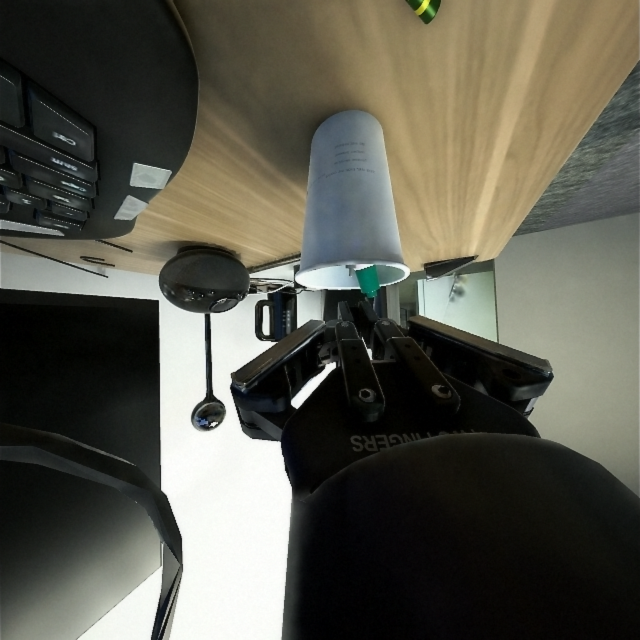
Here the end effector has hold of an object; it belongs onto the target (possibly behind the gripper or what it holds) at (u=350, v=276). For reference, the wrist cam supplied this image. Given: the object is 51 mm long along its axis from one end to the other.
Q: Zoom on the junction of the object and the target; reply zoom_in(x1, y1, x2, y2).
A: zoom_in(290, 240, 390, 340)
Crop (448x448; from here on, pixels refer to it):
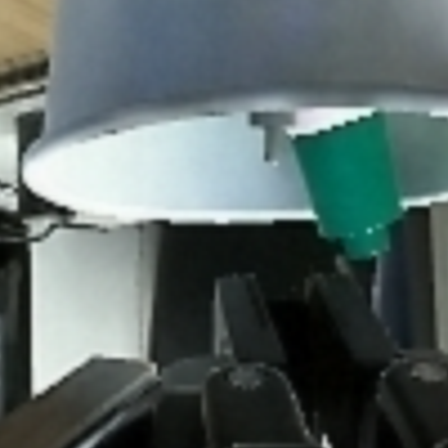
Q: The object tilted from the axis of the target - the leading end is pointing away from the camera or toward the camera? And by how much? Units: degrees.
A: away, 2.9°
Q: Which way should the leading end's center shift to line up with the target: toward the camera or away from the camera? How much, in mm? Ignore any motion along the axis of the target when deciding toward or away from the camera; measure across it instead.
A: Hard to tell from this view: somewhere between 0.0 mm and 16.0 mm away. I'd look again from closer, or from another side.
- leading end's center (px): [277, 306]
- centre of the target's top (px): [272, 163]
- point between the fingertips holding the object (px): [278, 323]
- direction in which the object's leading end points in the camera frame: [-0.03, -1.00, 0.07]
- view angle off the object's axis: 82.9°
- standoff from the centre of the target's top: 26.4 mm
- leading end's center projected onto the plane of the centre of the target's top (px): [271, 160]
